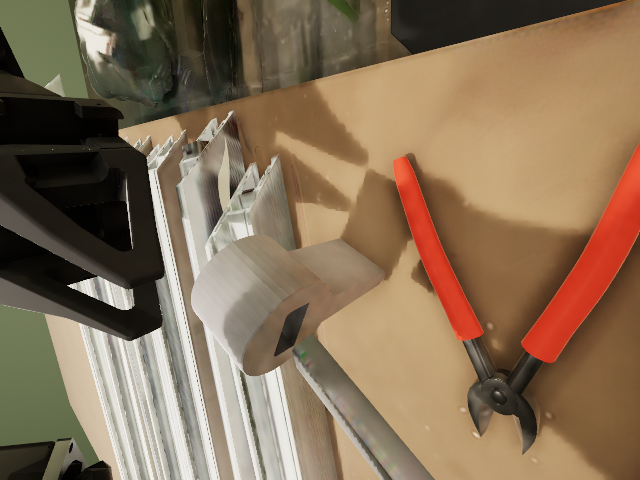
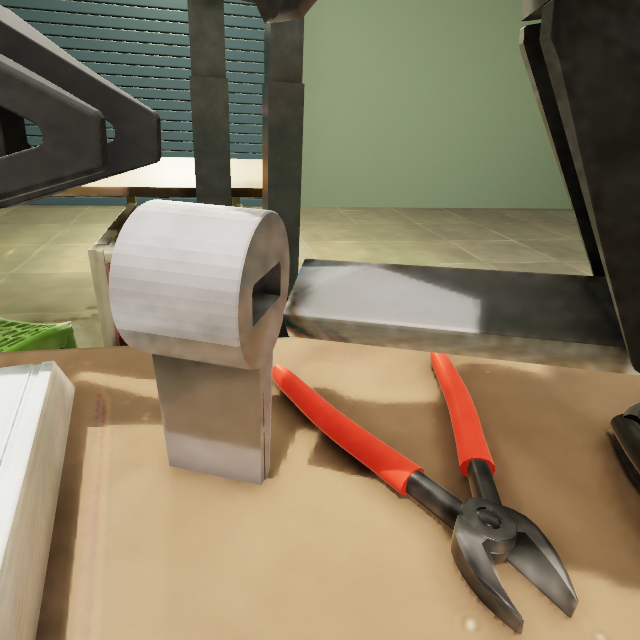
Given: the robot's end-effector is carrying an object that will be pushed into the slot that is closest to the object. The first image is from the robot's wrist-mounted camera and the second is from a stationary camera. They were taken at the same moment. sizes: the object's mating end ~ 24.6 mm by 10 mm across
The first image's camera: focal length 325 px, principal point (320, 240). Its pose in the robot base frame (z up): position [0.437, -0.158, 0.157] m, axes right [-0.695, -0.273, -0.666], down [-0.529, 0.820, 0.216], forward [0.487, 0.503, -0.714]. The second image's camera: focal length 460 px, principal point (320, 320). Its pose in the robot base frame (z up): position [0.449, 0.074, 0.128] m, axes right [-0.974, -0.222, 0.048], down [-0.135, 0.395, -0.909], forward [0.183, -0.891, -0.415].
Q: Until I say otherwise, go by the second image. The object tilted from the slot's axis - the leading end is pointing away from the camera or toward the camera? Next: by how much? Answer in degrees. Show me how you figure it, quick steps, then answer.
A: Leading end at (297, 295)
50 mm back along its center line: (469, 309)
If it were straight, that would be at (467, 317)
The difference has a component of 2.0 px toward the camera
At about 0.46 px/mm, that's 2.0 / 0.46 = 4.3 mm
Its back end leans asin(4.3 / 50) = 5° that way, so its leading end points away from the camera
=> away, 5 deg
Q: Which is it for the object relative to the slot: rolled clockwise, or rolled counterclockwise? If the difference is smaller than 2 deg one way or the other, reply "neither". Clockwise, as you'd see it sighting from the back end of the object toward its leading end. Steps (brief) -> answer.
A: Across its leading end, its midline runs from (285, 326) to (307, 267)
Matched to the slot, that would run from (282, 309) to (309, 282)
So it's rolled about 27° counterclockwise
=> counterclockwise
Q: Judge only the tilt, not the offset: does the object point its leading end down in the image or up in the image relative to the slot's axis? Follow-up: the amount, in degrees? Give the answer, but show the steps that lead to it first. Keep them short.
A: Leading end at (297, 295)
50 mm back along its center line: (469, 309)
If it were straight, that would be at (467, 317)
The difference has a component of 7.5 px up in the image
At about 3.59 px/mm, that's 7.5 / 3.59 = 2.1 mm
Its back end leans asin(2.1 / 50) = 2° that way, so its leading end points down in the image
=> down, 2 deg
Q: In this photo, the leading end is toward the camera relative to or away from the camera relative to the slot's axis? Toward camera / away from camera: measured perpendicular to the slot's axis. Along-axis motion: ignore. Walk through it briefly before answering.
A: The second image: leading end at (297, 295), slot at (267, 291)
The first image: leading end at (304, 351), slot at (290, 330)
Let g be the gap along the axis, d the offset away from the second image's camera, and s the offset downward in the second image
s ≈ -0.1 mm
In the second image it looks 8.9 mm out along the axis: 0.95 g + 0.3 d = 8.9
In the first image it looks -2.0 mm across the axis (right is positive): 0.87 d + 0.49 s = -2.0
Solving: g = 10.1 mm, d = -2.2 mm
=> toward
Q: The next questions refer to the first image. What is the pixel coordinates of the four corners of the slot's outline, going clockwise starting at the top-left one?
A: (287, 313), (309, 302), (294, 345), (272, 358)
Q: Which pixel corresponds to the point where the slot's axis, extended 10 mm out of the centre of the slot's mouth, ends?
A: (306, 347)
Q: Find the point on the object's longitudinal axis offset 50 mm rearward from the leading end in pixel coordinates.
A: (394, 466)
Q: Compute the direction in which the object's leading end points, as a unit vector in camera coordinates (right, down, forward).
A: [-0.63, -0.59, 0.50]
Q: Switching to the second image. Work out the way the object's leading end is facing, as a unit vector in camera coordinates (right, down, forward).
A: [-0.96, -0.09, 0.27]
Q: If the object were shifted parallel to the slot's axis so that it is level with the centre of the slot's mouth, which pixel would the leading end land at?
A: (265, 290)
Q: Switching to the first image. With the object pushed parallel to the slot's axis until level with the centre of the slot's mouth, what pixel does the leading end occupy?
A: (288, 335)
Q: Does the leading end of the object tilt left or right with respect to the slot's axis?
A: right
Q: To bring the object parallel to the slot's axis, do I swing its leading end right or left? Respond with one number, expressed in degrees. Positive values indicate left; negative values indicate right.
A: +5
